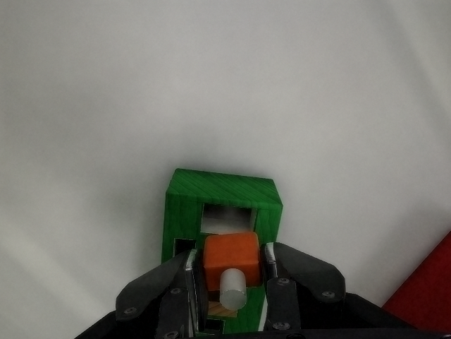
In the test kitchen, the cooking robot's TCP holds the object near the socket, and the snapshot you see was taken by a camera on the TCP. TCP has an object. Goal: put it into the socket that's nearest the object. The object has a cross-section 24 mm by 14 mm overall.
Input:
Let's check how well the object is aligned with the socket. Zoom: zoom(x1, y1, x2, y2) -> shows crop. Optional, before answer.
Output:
zoom(130, 159, 310, 339)
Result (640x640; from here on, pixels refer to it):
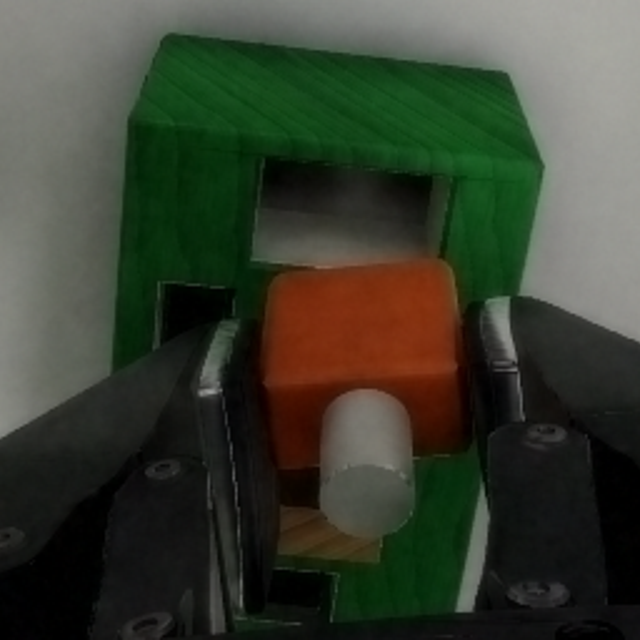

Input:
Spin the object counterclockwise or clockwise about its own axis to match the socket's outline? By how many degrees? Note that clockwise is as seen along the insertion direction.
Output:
clockwise, 13.5 deg

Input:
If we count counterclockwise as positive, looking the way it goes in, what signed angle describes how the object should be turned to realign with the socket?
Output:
-13.5°

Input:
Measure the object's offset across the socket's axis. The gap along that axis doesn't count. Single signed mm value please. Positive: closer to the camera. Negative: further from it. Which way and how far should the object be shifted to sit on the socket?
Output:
7.3

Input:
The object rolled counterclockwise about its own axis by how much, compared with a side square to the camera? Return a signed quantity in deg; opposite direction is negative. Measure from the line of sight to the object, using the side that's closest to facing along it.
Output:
5.3

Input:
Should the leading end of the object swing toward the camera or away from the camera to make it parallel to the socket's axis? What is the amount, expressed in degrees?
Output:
away, 0.9 deg

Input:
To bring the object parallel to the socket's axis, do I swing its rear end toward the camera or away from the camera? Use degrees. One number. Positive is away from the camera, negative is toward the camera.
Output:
-0.9
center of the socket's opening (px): (350,222)
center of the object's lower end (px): (364,303)
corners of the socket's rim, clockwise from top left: (259,157), (454,178), (436,284), (248,264)
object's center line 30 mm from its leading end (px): (366,461)
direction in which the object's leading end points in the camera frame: [0.01, -0.35, 0.94]
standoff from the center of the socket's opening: 0.0088 m
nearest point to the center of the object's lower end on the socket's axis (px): (350,255)
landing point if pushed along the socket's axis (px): (362,268)
